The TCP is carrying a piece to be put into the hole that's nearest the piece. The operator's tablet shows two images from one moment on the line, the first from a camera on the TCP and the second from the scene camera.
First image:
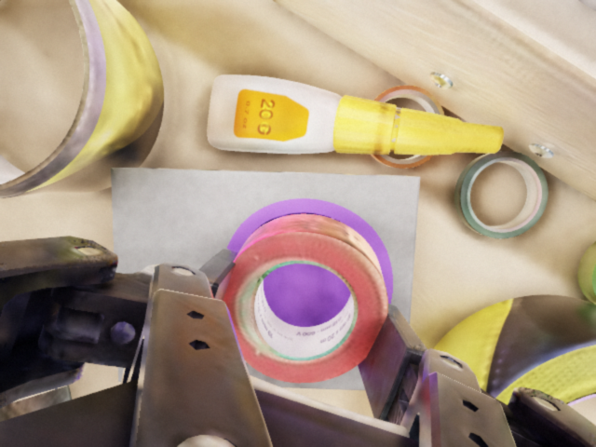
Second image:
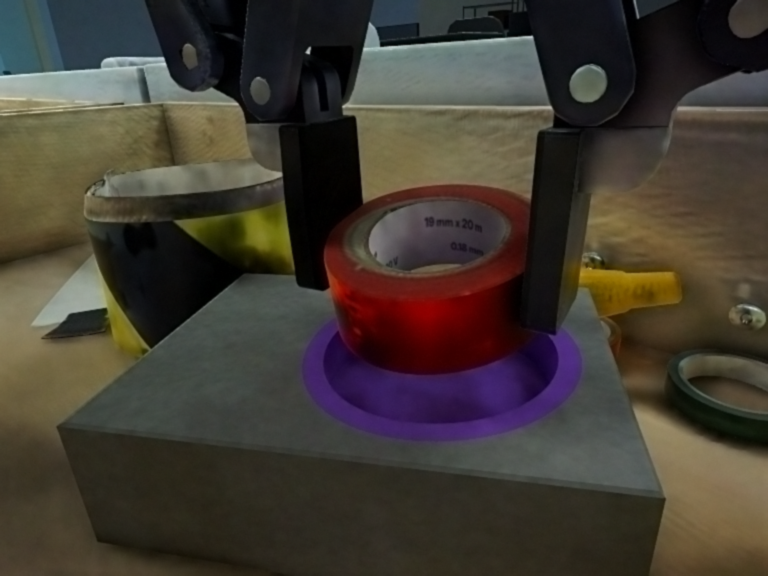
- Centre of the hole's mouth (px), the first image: (303, 289)
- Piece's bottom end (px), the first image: (305, 286)
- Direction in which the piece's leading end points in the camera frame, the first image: [0.08, -0.32, 0.94]
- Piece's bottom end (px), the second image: (440, 300)
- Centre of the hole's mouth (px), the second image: (435, 348)
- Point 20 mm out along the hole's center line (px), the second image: (435, 269)
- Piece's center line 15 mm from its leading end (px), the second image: (434, 244)
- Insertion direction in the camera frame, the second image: [0.04, 0.92, 0.39]
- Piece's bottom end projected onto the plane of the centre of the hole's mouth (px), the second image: (440, 340)
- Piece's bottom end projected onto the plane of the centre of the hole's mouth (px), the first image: (305, 277)

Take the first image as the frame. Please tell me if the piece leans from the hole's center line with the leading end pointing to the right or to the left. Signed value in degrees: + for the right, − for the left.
4.0

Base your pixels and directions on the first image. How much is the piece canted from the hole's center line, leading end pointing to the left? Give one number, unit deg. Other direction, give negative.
-4.0

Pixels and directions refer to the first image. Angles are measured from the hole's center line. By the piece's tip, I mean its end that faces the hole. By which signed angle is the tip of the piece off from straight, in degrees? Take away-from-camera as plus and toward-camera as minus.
-10.9°

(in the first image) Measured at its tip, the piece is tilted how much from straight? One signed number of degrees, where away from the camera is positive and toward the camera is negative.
-10.9°

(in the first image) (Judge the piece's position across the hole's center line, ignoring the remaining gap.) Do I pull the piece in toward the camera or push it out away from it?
Push it out away from the camera, 4.2 mm.

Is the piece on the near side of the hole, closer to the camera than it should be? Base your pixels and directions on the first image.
Yes

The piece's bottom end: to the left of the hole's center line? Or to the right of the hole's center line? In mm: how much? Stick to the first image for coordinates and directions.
Right, 0.7 mm

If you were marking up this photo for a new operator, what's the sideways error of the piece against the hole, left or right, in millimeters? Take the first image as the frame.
Right, 0.7 mm
